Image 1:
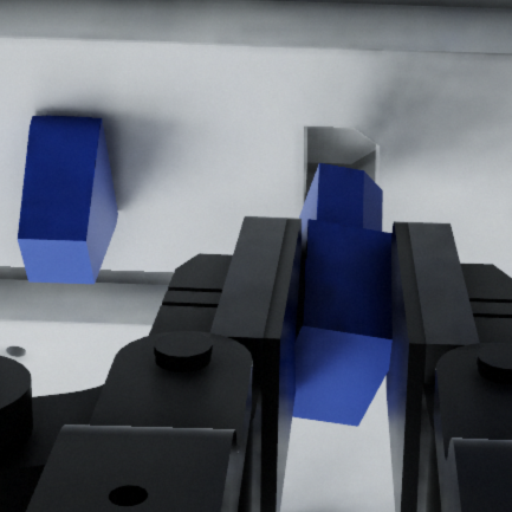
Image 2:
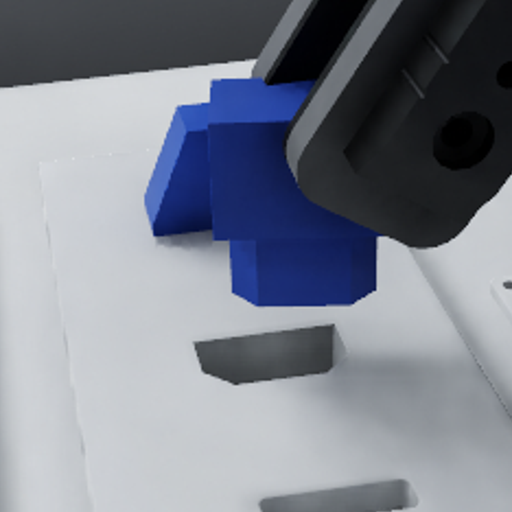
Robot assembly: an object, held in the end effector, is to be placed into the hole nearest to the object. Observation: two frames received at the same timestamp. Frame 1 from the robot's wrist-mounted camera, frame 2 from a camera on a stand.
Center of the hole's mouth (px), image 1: (340, 172)
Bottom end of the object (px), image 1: (338, 209)
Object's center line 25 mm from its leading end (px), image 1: (331, 376)
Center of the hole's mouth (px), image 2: (272, 354)
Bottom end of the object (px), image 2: (303, 285)
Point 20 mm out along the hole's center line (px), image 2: (271, 217)
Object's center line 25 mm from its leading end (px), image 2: (301, 100)
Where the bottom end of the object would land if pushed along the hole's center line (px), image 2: (303, 349)
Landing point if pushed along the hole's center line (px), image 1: (340, 154)
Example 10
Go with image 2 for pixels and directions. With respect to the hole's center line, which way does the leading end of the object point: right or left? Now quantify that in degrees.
Right, 1°
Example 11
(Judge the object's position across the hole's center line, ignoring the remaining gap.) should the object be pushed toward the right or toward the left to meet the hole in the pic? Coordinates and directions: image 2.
toward the left
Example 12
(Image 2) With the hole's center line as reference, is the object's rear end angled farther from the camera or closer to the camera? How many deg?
0°
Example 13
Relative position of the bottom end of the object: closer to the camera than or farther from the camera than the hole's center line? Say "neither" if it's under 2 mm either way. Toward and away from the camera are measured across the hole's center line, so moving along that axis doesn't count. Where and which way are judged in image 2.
neither
